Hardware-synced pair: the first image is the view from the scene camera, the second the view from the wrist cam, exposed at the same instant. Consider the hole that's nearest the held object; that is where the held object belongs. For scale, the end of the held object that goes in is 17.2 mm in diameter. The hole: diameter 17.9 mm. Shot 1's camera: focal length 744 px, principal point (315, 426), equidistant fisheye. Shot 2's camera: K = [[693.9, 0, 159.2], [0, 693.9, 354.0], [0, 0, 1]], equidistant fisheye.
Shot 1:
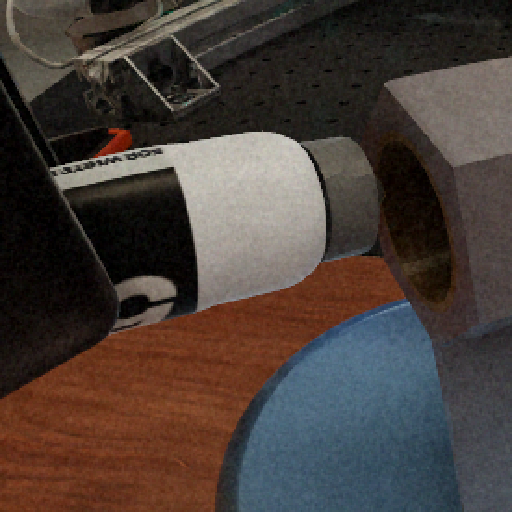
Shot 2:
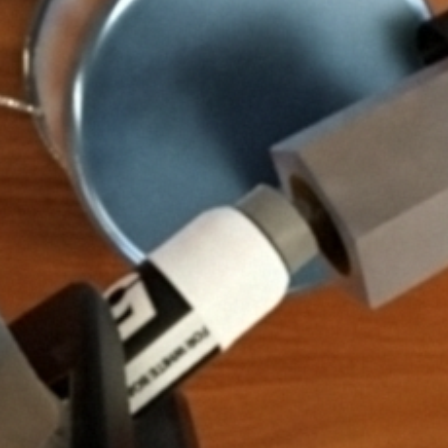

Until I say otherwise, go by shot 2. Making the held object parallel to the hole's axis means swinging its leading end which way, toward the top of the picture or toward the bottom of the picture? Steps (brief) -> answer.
Leading end at (307, 203)
30 mm back along its center line: (147, 333)
If it were straight, that would be at (127, 303)
The difference has a component of 35.8 px toward the bottom of the picture
At about 7.02 px/mm, that's 35.8 / 7.02 = 5.1 mm
Its back end leans asin(5.1 / 30) = 10° that way, so its leading end points toward the top of the picture
Answer: Down
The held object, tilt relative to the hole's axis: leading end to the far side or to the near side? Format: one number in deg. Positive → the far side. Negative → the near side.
5
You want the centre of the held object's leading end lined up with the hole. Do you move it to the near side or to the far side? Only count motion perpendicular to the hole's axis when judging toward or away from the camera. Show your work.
Shot 2: leading end at (307, 203), hole at (319, 225)
Shot 1: leading end at (382, 190), hole at (412, 222)
Let g be the gap along the axis, d the offset away from shot 2's camera, and s the offset downward in shot 2
s ≈ -3.7 mm
In shot 2 it looks 0.0 mm out along the axis: 0.97 g + 0.23 d = 0.0
In shot 1 it looks -4.3 mm across the axis (down is positive): 1.0 d + 0.04 s = -4.3
Solving: g = 1.0 mm, d = -4.2 mm
Answer: Far side
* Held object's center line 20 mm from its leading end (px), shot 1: (206, 222)
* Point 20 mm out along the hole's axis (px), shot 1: (229, 277)
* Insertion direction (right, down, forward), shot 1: [0.94, -0.33, 0.13]
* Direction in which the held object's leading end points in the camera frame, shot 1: [0.91, -0.27, 0.31]
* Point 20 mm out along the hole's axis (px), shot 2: (205, 289)
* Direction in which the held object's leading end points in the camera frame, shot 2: [0.77, -0.63, 0.02]
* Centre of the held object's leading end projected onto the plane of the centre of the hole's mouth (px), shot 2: (313, 200)
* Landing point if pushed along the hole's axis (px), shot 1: (391, 188)
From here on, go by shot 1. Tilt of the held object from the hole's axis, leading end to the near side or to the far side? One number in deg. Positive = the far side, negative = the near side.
10
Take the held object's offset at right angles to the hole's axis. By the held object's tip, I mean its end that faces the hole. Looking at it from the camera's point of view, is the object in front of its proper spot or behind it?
behind
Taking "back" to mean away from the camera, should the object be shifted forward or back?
forward
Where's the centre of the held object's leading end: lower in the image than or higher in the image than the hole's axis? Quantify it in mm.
4.2 mm higher
